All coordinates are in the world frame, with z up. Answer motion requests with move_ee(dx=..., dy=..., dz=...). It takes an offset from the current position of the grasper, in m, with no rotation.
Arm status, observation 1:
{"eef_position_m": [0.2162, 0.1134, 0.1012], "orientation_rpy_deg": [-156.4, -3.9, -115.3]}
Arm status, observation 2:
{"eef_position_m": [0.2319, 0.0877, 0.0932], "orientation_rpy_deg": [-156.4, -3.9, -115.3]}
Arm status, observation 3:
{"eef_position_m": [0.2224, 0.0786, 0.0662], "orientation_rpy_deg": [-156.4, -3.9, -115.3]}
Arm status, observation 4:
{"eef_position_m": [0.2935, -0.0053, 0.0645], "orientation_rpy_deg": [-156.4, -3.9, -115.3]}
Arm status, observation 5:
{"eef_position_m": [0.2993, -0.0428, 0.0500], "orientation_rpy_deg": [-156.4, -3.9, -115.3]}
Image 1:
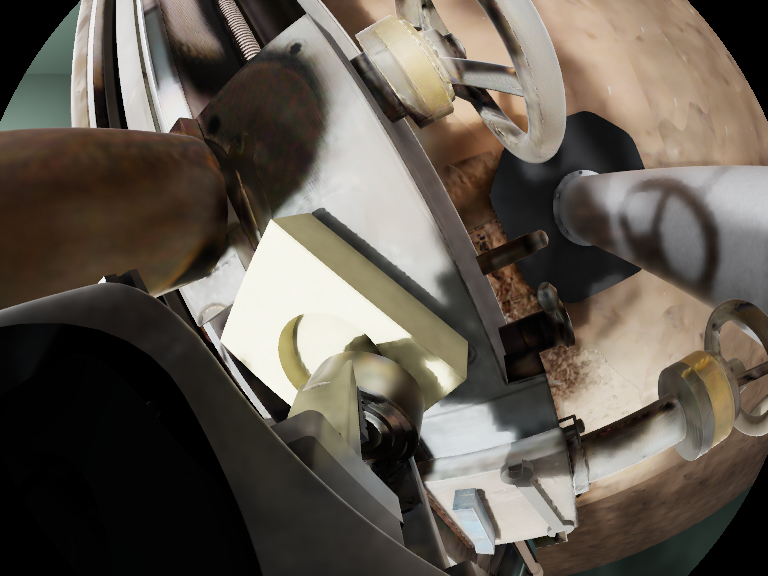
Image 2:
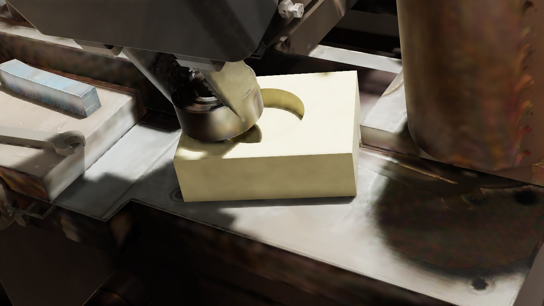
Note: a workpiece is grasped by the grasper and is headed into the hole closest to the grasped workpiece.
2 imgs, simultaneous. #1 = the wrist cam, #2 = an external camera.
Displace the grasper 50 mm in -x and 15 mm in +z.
move_ee(dx=-0.0500, dy=0.0000, dz=0.0150)

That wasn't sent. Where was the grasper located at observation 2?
[0.2319, 0.0877, 0.0932]

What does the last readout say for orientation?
[-156.4, -3.9, -115.3]

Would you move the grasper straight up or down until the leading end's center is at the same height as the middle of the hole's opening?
move_ee(dx=0.0000, dy=0.0000, dz=-0.0031)
